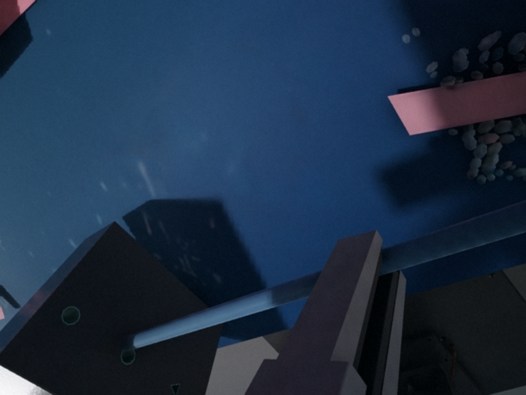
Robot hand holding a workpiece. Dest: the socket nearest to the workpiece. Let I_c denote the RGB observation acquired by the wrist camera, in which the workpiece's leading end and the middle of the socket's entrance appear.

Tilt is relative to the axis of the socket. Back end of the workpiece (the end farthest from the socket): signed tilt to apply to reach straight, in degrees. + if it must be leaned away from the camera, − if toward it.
5°
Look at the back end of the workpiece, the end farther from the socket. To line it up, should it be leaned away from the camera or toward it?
Away
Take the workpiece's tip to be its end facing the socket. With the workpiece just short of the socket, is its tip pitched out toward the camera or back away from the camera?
Back away from the camera
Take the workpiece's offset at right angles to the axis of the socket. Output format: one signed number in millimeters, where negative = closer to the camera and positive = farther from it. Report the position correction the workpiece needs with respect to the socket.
2.6
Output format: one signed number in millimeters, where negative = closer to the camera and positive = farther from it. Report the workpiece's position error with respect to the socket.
-2.6
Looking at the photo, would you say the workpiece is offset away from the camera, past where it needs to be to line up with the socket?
No
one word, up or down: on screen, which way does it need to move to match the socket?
down
